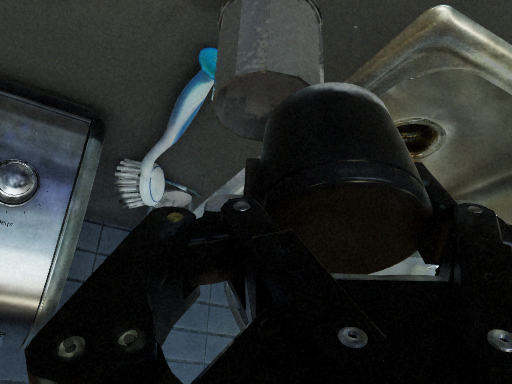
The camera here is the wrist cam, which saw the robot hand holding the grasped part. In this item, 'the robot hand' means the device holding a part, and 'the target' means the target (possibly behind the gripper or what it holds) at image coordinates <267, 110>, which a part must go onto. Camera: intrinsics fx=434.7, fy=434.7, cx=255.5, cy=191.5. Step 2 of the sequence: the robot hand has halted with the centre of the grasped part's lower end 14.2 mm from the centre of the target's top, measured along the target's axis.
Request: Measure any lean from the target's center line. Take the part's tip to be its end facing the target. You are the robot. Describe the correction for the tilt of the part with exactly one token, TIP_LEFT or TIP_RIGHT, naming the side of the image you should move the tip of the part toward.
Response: TIP_RIGHT

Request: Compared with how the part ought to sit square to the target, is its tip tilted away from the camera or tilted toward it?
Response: Away from the camera

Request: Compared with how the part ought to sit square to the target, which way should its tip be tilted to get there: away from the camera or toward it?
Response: Toward it

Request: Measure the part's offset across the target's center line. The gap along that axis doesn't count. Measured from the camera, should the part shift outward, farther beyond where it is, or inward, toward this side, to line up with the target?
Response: Outward

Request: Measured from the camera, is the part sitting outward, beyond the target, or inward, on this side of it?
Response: Inward

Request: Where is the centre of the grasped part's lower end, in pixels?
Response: (326, 132)

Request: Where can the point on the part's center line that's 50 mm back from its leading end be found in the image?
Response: (339, 234)

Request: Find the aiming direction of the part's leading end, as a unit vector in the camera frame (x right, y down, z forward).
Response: [0.01, -0.77, 0.64]

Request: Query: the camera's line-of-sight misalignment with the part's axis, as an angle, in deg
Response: 43°

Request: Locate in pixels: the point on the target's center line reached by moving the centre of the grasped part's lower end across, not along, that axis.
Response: (266, 137)

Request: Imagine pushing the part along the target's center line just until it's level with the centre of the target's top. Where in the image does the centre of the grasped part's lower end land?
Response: (325, 104)
